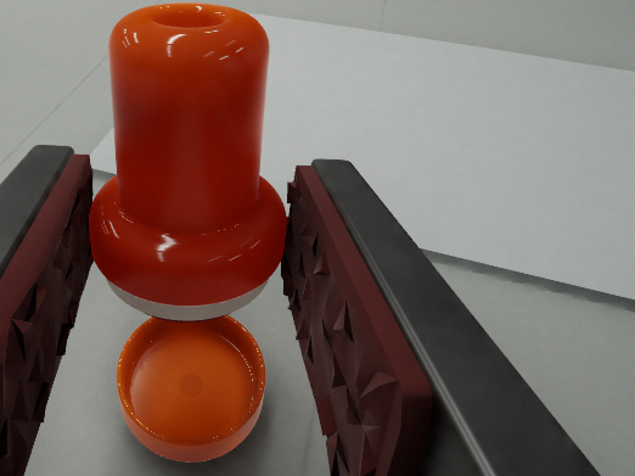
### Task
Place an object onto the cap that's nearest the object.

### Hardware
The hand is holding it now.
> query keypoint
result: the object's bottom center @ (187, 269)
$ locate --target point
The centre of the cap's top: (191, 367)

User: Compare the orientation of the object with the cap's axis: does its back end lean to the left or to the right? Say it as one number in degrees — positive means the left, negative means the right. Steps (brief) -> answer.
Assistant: Bottom at (187, 269)
30 mm back along its center line: (188, 63)
If it were straight, that would be at (185, 84)
The difference has a component of 4.0 px to the right
At about 9.19 px/mm, that's 4.0 / 9.19 = 0.4 mm
Its back end leans asin(0.4 / 30) = 1° that way, so its bottom points to the left
Answer: -1
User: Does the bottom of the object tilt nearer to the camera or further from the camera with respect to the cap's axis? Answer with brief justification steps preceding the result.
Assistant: If it were straight, the object would be seen about 39° from end-on
It's seen about 49° from end-on
Its back end leans 49 - 39 = 10° further from the camera, so its bottom points nearer to the camera
Answer: Nearer
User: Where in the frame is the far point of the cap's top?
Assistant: (190, 304)
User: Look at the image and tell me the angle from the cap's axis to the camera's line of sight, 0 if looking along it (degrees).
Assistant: 30°
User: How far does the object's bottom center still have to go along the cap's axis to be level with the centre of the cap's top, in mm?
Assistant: 25.2 mm
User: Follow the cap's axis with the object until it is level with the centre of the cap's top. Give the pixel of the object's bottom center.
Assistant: (188, 365)
